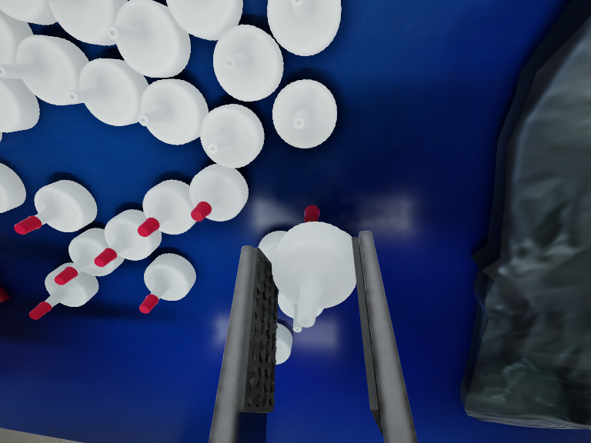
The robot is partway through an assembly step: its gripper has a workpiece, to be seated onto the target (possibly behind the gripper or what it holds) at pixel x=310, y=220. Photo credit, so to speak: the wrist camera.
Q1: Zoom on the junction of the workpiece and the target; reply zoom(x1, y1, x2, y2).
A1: zoom(240, 210, 380, 350)
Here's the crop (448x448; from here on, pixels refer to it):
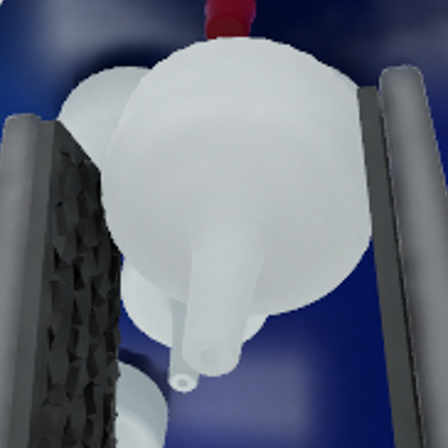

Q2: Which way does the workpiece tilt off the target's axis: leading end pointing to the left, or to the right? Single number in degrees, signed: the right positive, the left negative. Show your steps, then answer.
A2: Leading end at (244, 151)
30 mm back along its center line: (218, 305)
If it were straight, that would be at (229, 311)
The difference has a component of 11.6 px to the left
At about 9.87 px/mm, that's 11.6 / 9.87 = 1.2 mm
Its tail end leans asin(1.2 / 30) = 2° that way, so its leading end points to the right
Answer: 2

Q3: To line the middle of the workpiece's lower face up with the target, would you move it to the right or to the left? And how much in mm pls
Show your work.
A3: Leading end at (244, 151), target at (226, 34)
Gap along the axis ≈ 26.1 mm
Pushed straight on, it lands at (253, 59)
Its miss has a component of 29.6 px to the right
Scale that way ≈ 6.53 px/mm
Offset = 29.6 / 6.53 = 4.5 mm
Answer: 4.5 mm left

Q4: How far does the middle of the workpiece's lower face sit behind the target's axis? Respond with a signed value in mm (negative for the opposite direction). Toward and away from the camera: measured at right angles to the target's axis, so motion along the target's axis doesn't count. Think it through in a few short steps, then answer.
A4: Leading end at (244, 151), target at (226, 34)
Gap along the axis ≈ 26.1 mm
Pushed straight on, it lands at (253, 59)
Its miss has a component of 21.9 px away from the viewer
Scale that way ≈ 5.82 px/mm
Offset = 21.9 / 5.82 = 3.8 mm
Answer: 3.8
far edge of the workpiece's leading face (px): (230, 253)
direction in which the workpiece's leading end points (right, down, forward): [0.15, -0.41, 0.90]
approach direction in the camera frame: [0.11, -0.44, 0.89]
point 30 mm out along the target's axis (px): (210, 138)
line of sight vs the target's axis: 26 degrees
